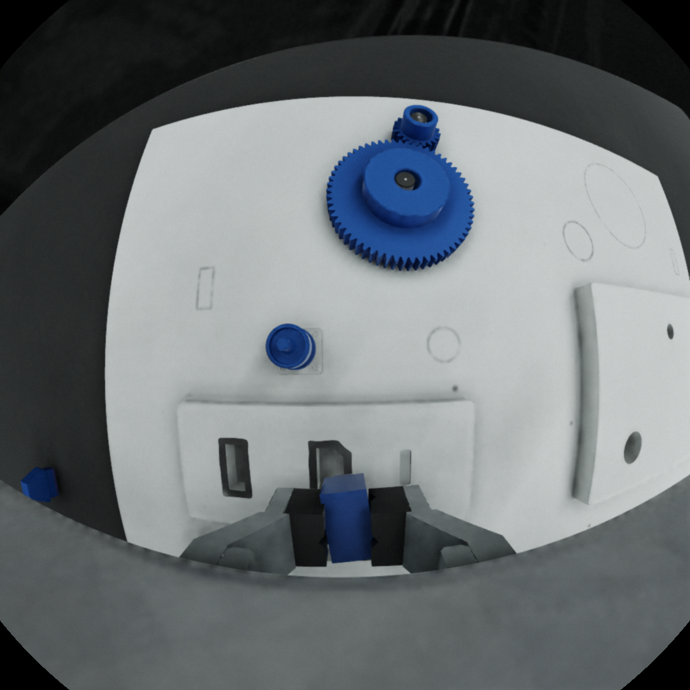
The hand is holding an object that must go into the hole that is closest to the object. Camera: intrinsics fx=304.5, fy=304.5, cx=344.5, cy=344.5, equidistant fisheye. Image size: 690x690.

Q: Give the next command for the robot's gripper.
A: Swing the object's tail end 5° further from the camera, pivoting on its leading end. Move the object 7.3 mm to the left and 5.7 mm nearer to the camera. Then guide it straight in.
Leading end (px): [349, 496]
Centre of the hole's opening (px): [330, 471]
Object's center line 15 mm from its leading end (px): [348, 512]
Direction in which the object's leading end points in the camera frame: [0.02, 0.17, 0.99]
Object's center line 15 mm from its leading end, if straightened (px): [349, 516]
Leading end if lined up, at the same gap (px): [328, 480]
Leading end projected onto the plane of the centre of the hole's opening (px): [348, 487]
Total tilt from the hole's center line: 5°
